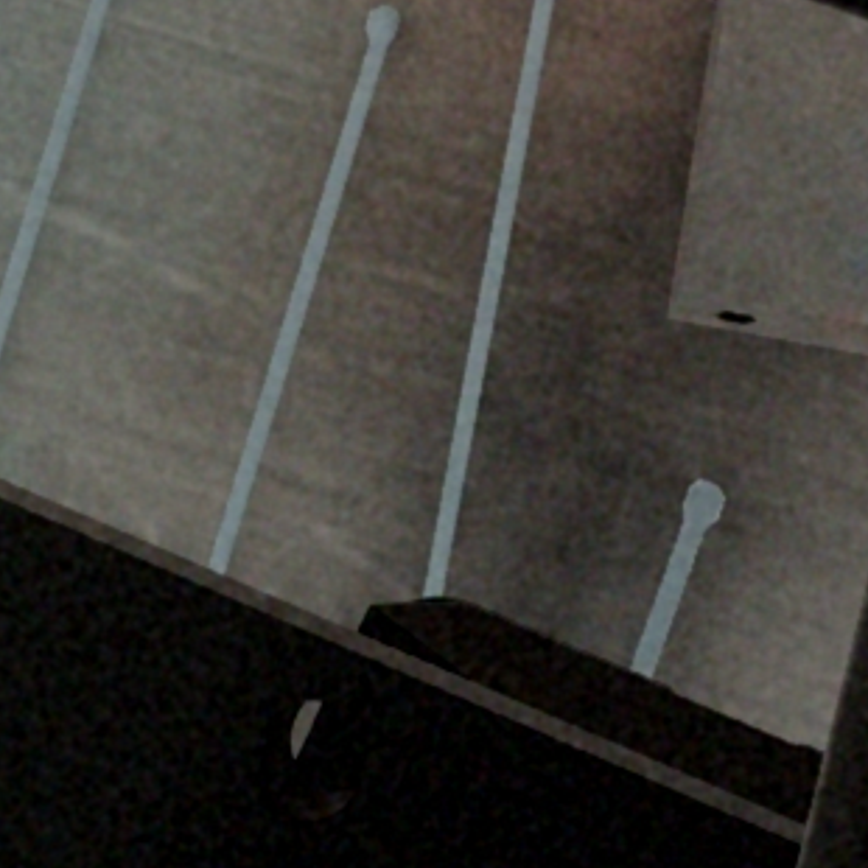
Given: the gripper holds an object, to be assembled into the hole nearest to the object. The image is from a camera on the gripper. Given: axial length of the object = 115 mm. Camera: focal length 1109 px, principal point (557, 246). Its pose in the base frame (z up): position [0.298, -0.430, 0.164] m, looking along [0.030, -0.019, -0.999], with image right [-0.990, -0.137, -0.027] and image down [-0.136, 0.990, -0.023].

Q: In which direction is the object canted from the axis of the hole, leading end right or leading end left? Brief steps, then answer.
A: Leading end at (711, 483)
20 mm back along its center line: (654, 640)
If it were straight, that would be at (687, 651)
The difference has a component of 34.8 px left
At about 8.46 px/mm, that's 34.8 / 8.46 = 4.1 mm
Its rear end leans asin(4.1 / 20) = 12° that way, so its leading end points right
So: right
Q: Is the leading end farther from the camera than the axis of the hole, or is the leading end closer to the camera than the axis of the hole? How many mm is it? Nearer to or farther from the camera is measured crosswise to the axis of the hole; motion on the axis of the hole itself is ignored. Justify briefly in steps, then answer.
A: Leading end at (711, 483), hole at (735, 317)
Gap along the axis ≈ 19.9 mm
Pushed straight in, it lands at (732, 329)
Its miss has a component of 11.9 px farther from the camera
Scale that way ≈ 1.99 px/mm
Offset = 11.9 / 1.99 = 6.0 mm
So: farther, 6.0 mm
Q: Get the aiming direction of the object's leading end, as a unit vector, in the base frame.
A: [-0.24, -0.95, -0.20]
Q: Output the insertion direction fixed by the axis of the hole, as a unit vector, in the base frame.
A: [-0.04, -0.96, -0.28]
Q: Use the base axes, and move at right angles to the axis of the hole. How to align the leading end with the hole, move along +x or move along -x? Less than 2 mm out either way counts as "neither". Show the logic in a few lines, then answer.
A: Move right ≈ 0.2 mm, along [-0.99, 0.00, 0.14]
Move farther from the camera ≈ -5.9 mm, along [-0.13, 0.28, -0.95]
x: 0.2 × -0.99 + -5.9 × -0.13 = 0.6 mm
So: neither
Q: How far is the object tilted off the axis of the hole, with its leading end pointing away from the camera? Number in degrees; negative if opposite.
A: -3
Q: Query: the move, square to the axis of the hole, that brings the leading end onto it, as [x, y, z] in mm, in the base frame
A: [0.6, -1.7, 5.7]
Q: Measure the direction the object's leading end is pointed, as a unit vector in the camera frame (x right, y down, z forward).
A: [0.37, -0.91, 0.21]
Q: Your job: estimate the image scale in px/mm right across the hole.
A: 8.2
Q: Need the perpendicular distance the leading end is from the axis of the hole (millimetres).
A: 6.0 mm
